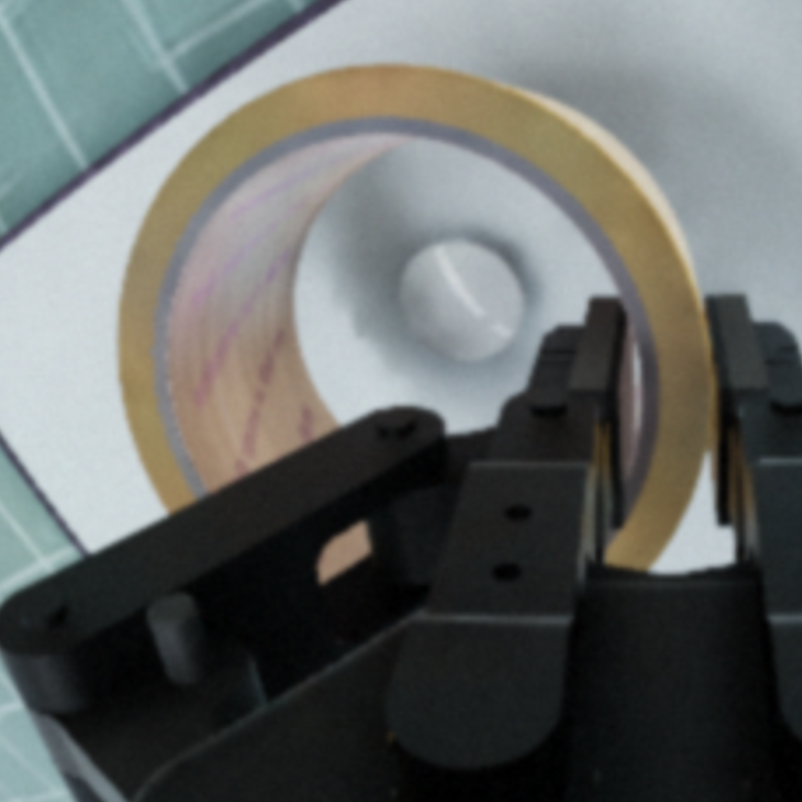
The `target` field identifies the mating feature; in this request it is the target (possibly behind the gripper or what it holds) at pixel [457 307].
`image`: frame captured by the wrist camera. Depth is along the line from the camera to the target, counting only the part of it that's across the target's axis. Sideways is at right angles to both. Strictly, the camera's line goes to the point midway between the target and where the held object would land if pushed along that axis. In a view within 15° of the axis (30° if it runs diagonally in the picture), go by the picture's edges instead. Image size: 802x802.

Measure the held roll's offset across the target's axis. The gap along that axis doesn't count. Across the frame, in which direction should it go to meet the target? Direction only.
left
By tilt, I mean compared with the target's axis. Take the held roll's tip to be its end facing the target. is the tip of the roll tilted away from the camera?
yes
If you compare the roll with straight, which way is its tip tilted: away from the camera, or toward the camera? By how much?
Away from the camera, 10.2 degrees
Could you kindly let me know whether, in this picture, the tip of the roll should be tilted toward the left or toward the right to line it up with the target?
The tip should be tilted toward the left.
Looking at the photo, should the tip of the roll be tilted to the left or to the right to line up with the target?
To the left.
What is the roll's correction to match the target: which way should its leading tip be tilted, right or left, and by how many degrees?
Left, 5.4 degrees
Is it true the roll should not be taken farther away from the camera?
No
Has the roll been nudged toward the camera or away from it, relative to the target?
Toward it
